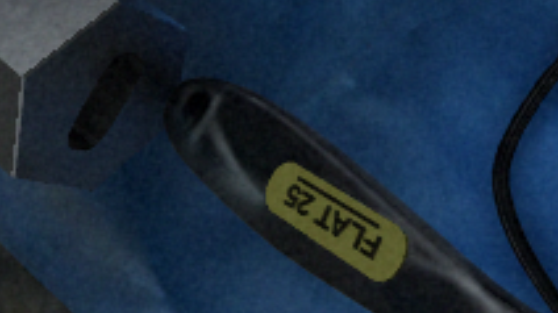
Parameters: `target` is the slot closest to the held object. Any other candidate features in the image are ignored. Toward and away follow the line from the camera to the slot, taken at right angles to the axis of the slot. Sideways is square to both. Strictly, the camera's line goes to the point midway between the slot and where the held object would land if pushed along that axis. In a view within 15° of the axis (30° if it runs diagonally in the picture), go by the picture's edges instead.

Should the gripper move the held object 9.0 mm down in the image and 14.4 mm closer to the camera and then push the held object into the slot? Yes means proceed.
No. Swing the held object's rear end 15° farther from the camera, pivoting on its leading end. Then make that move, and guide it straight in.
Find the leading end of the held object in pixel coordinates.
x=175, y=97
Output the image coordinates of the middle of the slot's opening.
x=105, y=102
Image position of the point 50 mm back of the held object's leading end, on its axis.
x=325, y=211
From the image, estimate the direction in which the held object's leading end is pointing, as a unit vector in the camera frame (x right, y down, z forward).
[-0.64, -0.38, 0.67]
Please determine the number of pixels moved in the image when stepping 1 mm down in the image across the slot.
5.4
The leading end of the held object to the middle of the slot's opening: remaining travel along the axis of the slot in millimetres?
1.2 mm
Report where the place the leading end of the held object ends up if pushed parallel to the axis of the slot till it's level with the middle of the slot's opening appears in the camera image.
x=171, y=94
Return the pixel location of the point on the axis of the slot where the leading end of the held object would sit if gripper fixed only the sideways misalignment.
x=110, y=105
